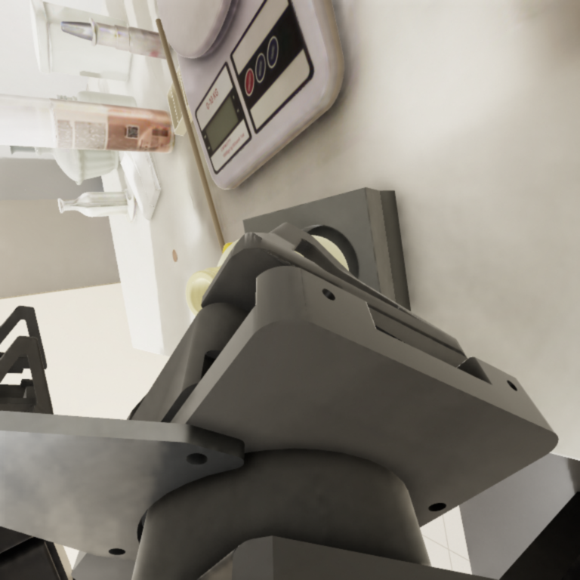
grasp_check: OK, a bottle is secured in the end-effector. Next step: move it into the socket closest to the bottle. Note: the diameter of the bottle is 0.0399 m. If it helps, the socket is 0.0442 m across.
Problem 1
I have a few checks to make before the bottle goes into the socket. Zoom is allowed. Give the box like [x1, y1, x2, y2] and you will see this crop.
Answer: [180, 180, 430, 430]
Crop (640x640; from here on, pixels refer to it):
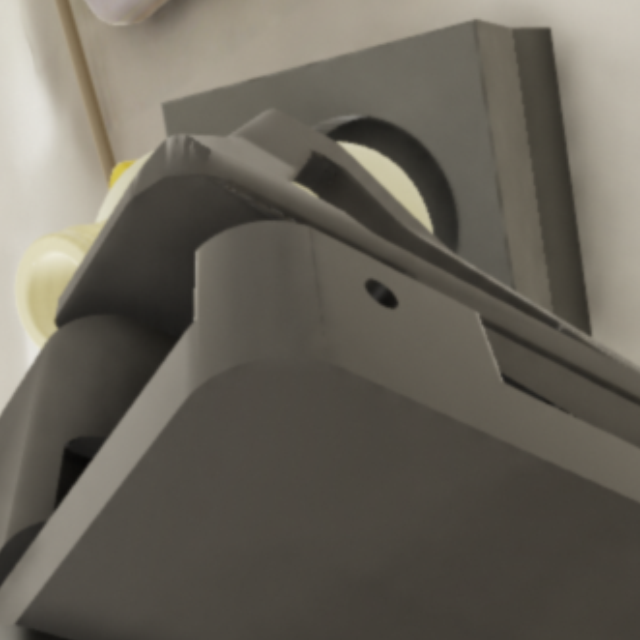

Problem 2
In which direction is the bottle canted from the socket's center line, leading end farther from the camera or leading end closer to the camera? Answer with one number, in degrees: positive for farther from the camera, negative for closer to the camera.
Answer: -1

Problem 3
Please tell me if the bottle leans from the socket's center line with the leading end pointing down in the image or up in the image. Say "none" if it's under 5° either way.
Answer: none

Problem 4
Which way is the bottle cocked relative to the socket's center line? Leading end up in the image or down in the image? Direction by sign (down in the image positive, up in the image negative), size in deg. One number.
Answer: 1

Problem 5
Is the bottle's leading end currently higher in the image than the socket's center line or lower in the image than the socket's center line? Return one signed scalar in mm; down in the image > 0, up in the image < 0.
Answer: 3

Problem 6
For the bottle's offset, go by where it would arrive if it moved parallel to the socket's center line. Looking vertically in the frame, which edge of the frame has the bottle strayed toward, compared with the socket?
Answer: The bottom edge
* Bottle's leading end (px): (343, 247)
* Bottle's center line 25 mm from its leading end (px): (270, 260)
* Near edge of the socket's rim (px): (456, 207)
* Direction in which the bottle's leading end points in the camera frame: [0.55, -0.12, 0.82]

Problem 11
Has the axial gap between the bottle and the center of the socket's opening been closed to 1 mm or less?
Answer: No
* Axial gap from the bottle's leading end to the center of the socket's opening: 6 mm
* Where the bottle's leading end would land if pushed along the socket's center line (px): (358, 243)
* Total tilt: 2°
